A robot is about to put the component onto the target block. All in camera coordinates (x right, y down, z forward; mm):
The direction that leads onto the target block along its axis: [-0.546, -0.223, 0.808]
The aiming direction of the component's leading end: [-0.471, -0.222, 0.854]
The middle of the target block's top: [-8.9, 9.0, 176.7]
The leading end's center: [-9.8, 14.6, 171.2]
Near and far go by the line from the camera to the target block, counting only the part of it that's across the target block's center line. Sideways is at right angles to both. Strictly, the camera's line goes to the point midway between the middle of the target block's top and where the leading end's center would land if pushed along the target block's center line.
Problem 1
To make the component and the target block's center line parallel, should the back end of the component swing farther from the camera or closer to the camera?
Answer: Farther

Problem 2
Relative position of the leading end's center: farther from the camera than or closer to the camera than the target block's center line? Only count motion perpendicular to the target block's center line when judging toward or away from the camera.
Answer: Closer

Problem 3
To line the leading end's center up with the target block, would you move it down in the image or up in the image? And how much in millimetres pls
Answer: Up, 6 mm

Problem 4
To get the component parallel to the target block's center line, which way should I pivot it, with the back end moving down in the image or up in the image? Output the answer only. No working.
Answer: Up
